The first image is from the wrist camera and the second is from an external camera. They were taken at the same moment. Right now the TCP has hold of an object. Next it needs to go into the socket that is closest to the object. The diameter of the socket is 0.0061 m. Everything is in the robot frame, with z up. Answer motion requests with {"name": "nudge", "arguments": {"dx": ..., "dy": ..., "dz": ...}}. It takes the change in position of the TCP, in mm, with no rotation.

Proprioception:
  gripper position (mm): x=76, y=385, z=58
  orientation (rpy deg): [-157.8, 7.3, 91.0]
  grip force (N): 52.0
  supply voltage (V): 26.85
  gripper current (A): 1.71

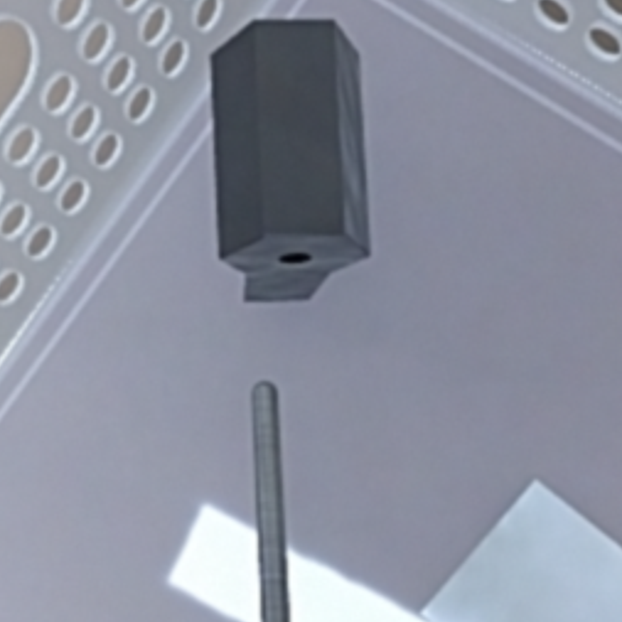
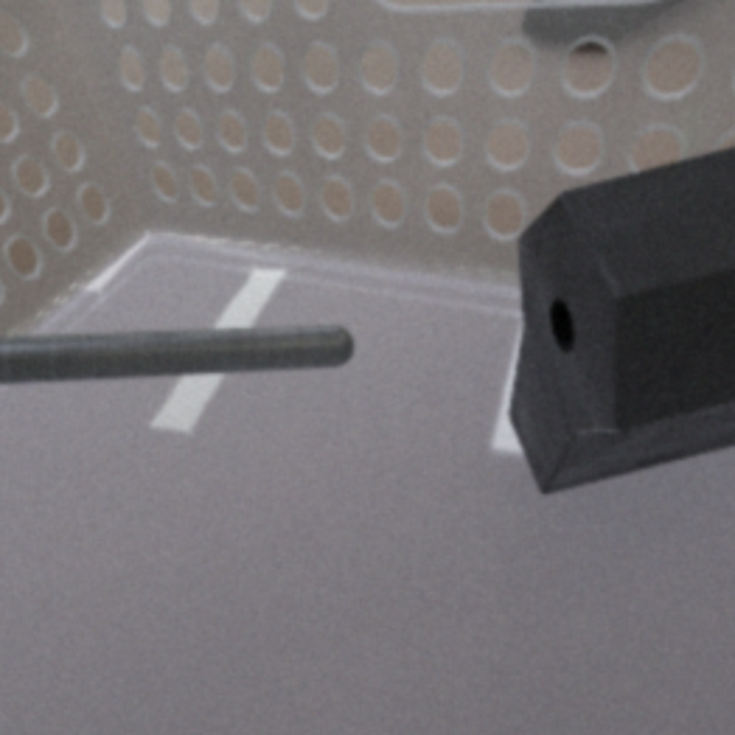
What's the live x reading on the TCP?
76
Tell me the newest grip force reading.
52.0 N
